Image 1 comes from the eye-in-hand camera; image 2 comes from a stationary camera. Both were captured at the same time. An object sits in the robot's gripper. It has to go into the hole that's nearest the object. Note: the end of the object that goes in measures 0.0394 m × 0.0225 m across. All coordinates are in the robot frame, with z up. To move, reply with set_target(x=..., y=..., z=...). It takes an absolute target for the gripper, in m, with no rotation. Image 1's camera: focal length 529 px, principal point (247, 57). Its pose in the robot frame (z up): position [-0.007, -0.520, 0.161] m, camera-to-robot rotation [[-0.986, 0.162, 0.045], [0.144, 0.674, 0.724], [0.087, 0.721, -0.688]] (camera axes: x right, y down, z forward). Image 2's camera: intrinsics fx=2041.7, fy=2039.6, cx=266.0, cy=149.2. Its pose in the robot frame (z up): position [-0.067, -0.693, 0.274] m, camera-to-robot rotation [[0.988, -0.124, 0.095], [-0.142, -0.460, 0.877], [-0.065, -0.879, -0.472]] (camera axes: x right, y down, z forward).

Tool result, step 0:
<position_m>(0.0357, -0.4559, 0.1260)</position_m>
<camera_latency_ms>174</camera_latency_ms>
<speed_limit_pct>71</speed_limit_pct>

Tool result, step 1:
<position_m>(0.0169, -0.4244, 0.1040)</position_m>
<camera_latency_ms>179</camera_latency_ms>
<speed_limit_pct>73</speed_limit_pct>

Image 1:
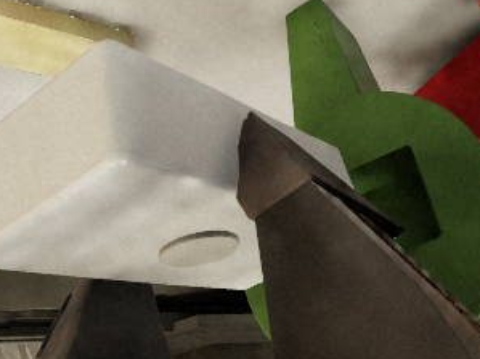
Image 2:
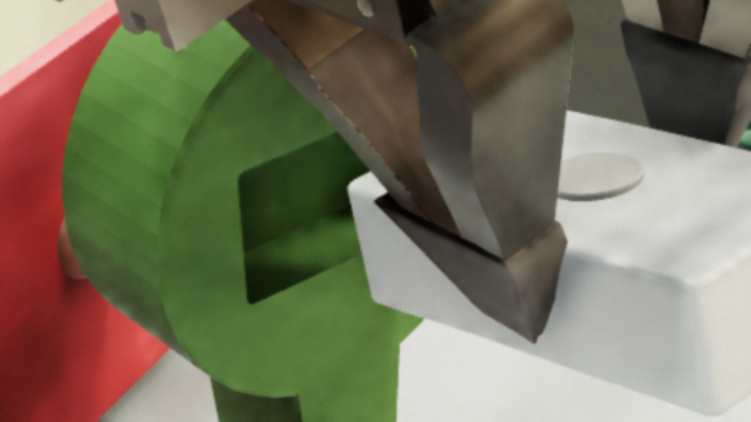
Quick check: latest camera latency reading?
179 ms
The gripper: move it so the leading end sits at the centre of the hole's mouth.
set_target(x=0.0010, y=-0.4163, z=0.1017)
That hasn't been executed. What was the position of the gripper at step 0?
(0.0357, -0.4559, 0.1260)
